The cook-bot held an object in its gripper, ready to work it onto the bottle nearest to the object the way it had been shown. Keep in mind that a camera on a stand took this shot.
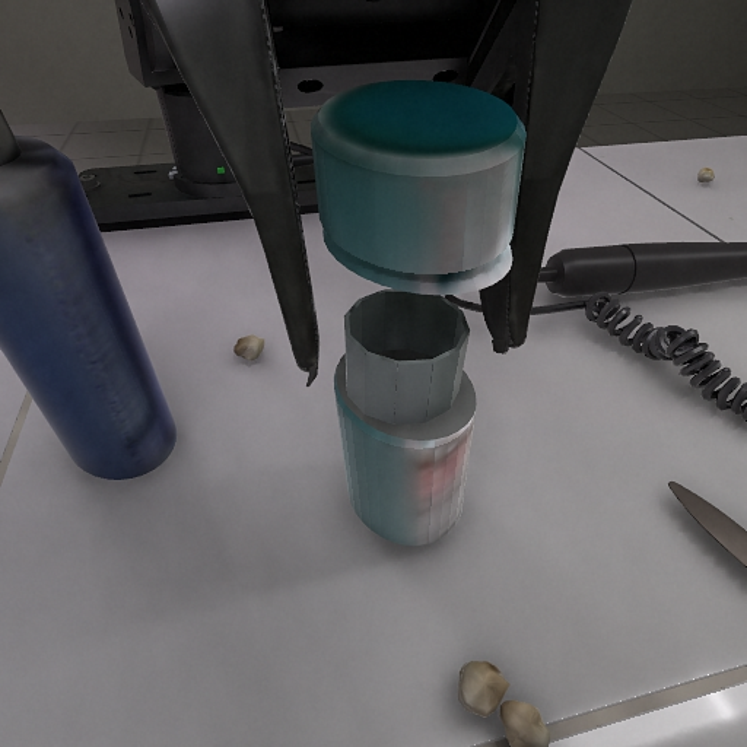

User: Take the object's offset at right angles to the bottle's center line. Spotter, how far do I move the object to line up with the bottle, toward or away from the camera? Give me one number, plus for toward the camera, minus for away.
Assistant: -3 mm
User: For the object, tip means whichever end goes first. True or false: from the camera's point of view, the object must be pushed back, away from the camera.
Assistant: True
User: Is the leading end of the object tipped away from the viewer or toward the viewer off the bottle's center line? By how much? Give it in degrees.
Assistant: Away, 1°
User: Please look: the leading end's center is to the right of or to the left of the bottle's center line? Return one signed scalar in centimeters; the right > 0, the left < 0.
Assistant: 0.1
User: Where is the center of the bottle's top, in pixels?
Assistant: [406, 323]
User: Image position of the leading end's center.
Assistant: [415, 237]
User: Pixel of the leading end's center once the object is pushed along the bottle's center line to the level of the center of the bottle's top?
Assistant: [407, 331]
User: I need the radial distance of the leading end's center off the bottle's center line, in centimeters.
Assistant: 0.3 cm
